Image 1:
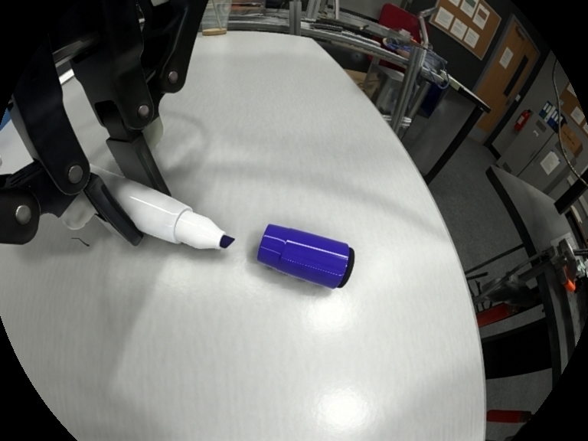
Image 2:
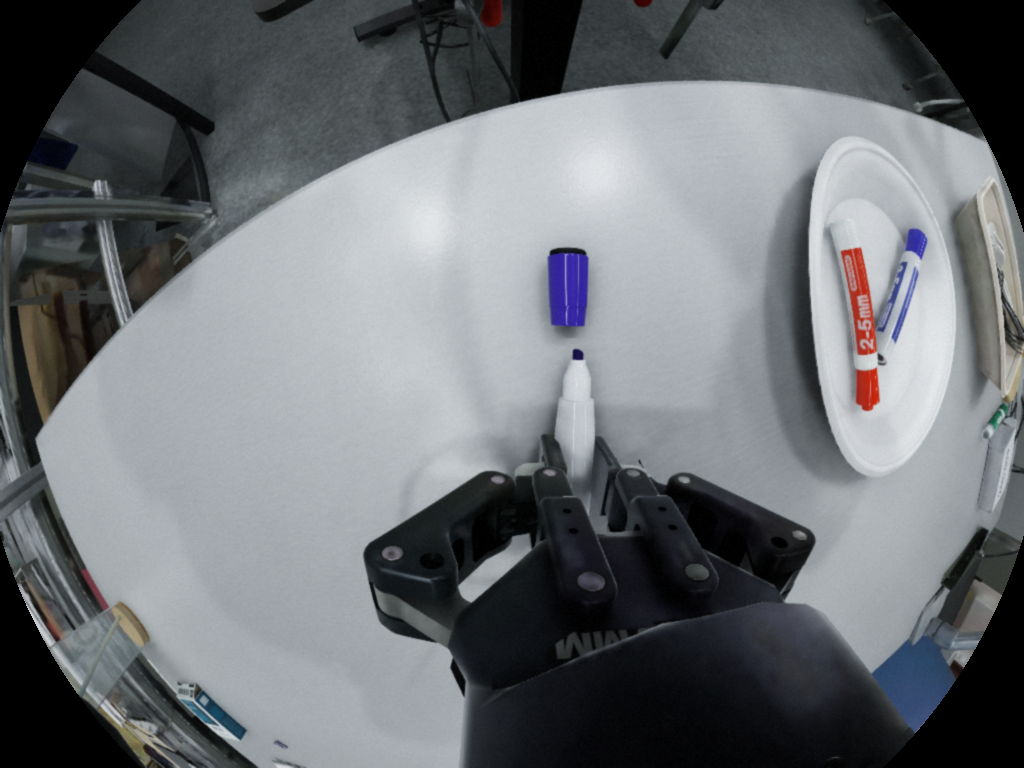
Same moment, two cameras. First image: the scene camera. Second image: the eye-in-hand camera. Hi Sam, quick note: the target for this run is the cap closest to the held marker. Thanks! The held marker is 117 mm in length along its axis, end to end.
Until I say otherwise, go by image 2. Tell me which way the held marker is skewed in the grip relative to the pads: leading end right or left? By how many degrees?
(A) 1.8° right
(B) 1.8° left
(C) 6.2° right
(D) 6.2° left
B
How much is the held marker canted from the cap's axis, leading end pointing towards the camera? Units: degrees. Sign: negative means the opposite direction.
-0.6
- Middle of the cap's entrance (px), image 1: (263,242)
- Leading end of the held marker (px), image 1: (234,242)
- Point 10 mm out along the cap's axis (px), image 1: (237,233)
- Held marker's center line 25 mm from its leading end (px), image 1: (177,220)
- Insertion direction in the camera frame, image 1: [0.95, 0.31, 0.00]
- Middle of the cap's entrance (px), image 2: (567,325)
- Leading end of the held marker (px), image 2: (577,348)
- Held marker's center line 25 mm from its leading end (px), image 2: (575,406)
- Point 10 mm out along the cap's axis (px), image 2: (567,349)
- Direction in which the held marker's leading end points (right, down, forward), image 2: [0.02, -0.99, -0.14]
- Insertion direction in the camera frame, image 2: [0.01, -0.99, -0.14]
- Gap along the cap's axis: 10 mm
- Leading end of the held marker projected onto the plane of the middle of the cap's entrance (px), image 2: (577,326)
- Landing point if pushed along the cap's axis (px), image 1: (259,251)
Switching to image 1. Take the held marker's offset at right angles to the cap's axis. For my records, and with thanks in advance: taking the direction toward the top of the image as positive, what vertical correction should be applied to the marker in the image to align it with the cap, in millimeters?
+4 mm
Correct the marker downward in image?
No
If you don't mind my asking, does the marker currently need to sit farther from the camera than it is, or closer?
farther
